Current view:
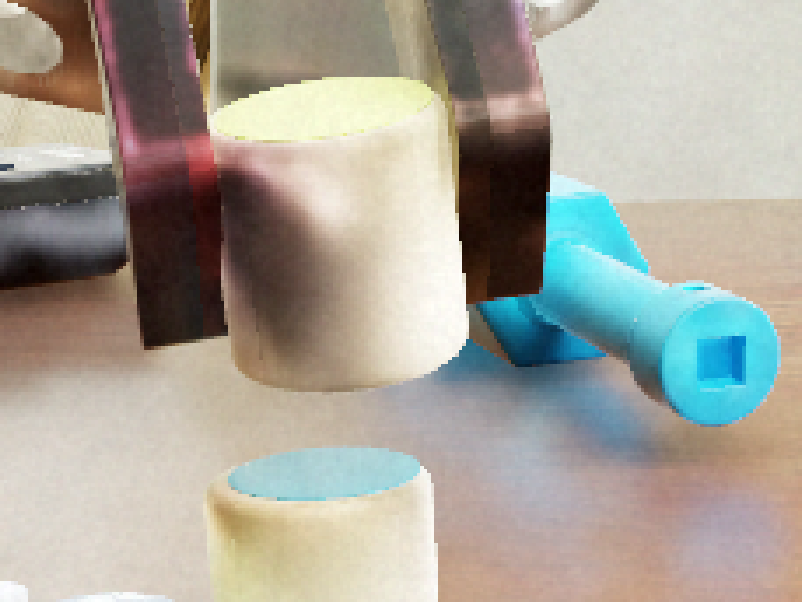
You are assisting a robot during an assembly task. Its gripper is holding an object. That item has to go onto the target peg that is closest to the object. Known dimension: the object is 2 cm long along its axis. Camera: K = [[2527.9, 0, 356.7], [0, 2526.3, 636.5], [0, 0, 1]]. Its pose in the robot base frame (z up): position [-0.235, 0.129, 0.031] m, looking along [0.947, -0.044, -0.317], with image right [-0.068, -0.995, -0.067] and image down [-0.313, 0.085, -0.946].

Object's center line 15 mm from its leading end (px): [328, 165]

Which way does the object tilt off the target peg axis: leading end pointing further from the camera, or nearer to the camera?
Further

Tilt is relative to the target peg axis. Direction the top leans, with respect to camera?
Toward the camera.
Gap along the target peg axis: 9.8 mm
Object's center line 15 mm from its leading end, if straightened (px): [337, 158]
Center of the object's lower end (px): [350, 352]
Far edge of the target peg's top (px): [314, 445]

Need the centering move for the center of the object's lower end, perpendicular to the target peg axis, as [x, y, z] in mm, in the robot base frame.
[1.3, 3.3, 0.0]

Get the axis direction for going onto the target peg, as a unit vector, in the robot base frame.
[0.00, 0.00, -1.00]
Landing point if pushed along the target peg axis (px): [358, 474]
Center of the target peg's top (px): [315, 473]

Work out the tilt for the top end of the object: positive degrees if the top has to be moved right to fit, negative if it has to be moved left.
+3°
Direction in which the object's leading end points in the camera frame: [0.11, 0.88, 0.46]

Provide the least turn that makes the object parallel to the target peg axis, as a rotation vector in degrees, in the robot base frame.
[3, 9, 0]
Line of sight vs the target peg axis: 75 deg

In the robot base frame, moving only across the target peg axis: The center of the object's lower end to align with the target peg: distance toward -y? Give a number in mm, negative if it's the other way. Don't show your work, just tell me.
-3.3
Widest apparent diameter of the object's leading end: 236 px
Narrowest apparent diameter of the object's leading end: 84 px
